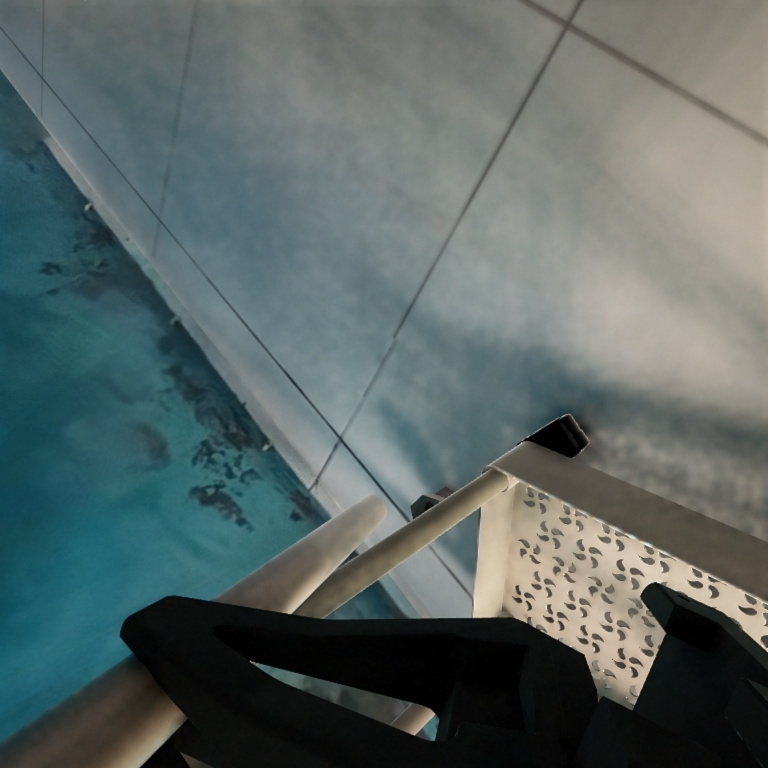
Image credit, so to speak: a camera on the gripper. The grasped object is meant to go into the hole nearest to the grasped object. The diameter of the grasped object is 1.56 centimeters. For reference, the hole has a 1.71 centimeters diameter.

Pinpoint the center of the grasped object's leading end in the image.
(372, 510)
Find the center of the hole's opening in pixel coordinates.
(426, 511)
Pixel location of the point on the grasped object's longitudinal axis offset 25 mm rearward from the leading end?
(360, 519)
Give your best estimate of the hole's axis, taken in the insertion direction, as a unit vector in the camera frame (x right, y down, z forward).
[0.30, 0.18, 0.94]
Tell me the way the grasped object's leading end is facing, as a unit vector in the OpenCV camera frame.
[0.20, 0.05, 0.98]
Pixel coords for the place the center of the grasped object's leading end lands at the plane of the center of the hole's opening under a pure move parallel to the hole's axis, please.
(436, 502)
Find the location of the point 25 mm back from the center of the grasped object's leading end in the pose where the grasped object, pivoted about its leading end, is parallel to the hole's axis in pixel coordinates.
(355, 512)
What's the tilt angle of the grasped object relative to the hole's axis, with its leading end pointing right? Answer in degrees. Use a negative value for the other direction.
-6
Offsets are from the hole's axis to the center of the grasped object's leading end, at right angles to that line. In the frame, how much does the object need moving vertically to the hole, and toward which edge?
7.4 mm, toward the bottom edge
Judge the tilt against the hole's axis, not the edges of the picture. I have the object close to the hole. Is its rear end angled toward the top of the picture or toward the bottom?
Bottom
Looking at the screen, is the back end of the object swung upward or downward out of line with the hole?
downward
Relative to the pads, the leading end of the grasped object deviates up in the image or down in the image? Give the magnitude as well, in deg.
0°
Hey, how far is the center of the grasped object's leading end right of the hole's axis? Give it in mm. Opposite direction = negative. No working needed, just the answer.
+8.5
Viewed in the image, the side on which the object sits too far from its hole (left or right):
Right
